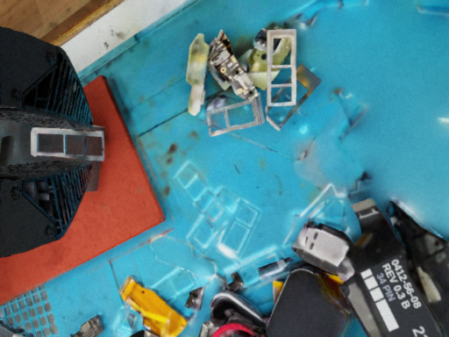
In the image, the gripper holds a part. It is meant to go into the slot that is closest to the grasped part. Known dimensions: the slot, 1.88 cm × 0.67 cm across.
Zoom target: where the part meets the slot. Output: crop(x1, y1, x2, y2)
crop(0, 70, 150, 220)
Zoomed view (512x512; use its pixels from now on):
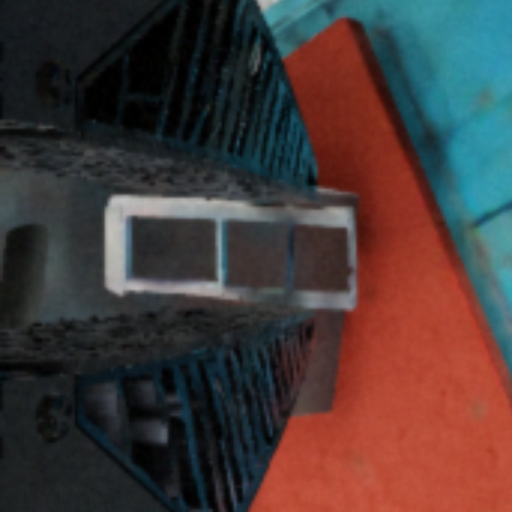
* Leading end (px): (107,242)
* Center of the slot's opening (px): (22,289)
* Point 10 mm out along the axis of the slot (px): (72,302)
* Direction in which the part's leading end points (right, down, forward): [-1.00, -0.07, 0.07]
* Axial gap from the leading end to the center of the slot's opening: 5.6 mm
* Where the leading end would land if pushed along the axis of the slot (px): (80,236)
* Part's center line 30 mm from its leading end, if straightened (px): (264,278)
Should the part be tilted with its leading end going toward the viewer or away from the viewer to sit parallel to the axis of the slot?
Away
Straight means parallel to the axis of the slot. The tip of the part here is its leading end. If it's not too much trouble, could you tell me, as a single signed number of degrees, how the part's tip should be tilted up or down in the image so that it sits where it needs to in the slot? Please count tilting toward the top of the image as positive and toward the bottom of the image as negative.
+9°
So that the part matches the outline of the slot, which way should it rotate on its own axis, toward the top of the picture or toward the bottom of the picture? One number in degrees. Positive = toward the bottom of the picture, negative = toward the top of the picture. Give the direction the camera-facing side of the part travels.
-2
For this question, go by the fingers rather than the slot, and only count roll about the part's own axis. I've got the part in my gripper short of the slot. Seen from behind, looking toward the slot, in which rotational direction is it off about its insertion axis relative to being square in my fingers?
Counter-clockwise
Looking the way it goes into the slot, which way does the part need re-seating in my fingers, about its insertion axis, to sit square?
Clockwise
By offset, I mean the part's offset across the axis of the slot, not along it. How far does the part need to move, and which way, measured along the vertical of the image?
9.3 mm toward the bottom
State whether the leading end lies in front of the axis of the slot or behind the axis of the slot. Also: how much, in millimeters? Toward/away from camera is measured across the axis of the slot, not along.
Behind, 6.7 mm
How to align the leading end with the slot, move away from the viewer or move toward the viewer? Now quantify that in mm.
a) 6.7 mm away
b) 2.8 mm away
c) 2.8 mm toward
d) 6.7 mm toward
d
